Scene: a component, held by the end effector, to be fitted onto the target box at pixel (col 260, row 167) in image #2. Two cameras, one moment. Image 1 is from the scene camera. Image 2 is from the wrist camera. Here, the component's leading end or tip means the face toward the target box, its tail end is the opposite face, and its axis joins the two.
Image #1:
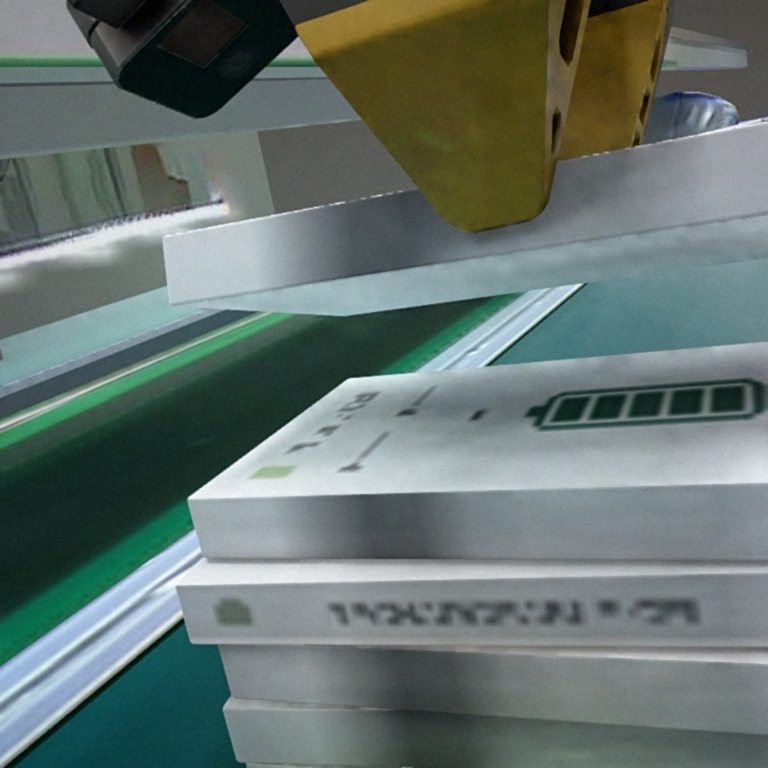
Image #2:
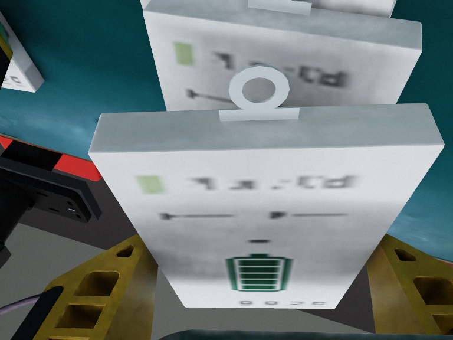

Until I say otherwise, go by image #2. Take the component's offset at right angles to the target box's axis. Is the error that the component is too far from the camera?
Yes
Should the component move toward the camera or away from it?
toward
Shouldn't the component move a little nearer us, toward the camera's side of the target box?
Yes
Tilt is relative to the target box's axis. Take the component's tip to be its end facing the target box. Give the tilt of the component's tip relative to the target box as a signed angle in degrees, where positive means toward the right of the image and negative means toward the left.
-14°
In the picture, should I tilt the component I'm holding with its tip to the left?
No
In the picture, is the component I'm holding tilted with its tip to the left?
Yes
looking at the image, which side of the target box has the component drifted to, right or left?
right
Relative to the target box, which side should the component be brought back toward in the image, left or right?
Left
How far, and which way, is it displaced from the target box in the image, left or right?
5.6 mm right
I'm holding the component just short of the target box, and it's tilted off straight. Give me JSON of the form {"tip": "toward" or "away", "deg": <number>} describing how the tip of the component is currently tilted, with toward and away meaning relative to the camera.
{"tip": "away", "deg": 2}
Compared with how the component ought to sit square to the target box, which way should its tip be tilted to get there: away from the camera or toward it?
Toward it
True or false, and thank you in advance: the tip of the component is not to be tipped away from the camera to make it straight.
True
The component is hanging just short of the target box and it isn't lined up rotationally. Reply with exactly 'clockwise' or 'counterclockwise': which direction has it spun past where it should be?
counterclockwise
